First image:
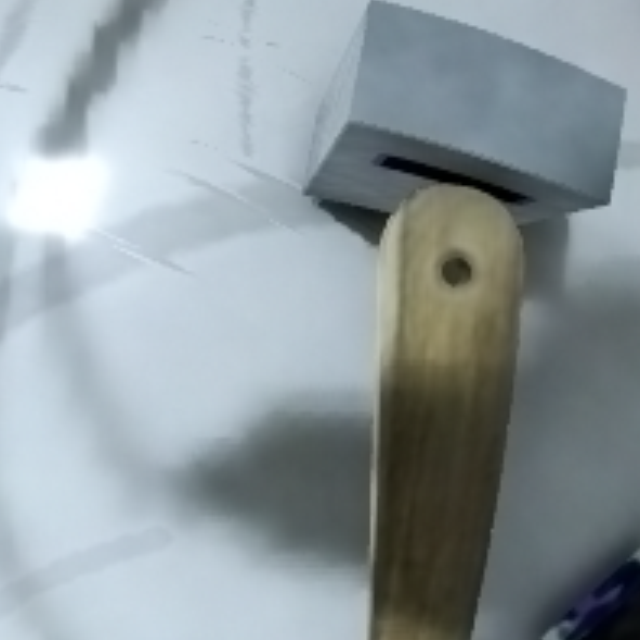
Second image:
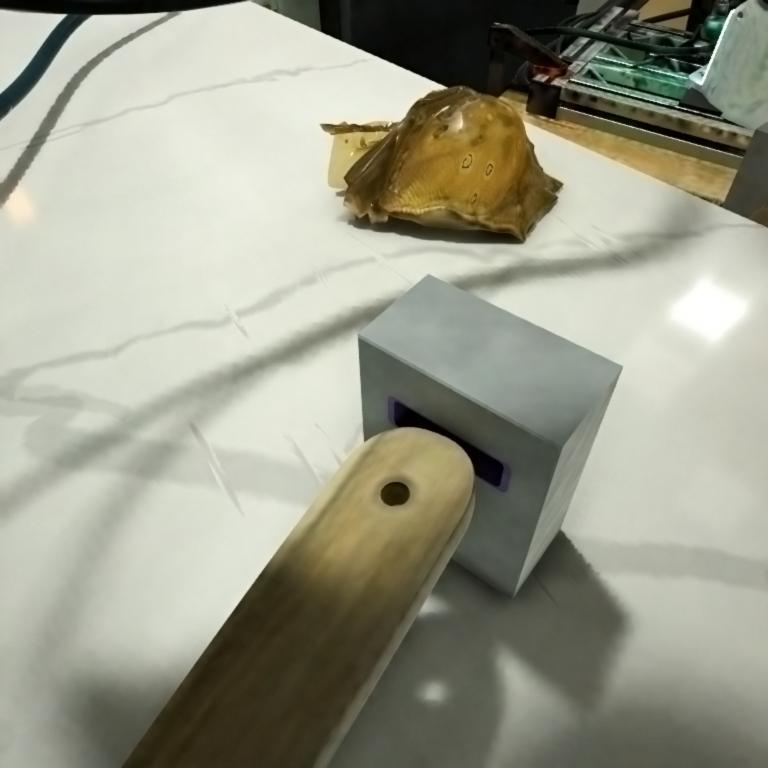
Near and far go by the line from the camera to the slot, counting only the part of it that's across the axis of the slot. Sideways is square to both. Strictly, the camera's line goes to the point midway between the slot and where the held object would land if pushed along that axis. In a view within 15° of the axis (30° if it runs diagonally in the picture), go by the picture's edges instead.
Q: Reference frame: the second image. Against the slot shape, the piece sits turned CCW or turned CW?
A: CCW

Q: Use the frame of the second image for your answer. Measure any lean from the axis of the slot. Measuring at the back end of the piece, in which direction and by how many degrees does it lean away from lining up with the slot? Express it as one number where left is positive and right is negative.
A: -7.8°

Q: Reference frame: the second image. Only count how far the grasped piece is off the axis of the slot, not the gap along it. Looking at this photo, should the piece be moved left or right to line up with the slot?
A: It should be moved right.

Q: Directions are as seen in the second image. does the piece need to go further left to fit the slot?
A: no

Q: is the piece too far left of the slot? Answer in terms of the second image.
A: yes

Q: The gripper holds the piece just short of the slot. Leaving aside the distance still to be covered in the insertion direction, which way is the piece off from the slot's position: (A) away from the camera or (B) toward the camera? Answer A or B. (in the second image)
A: B
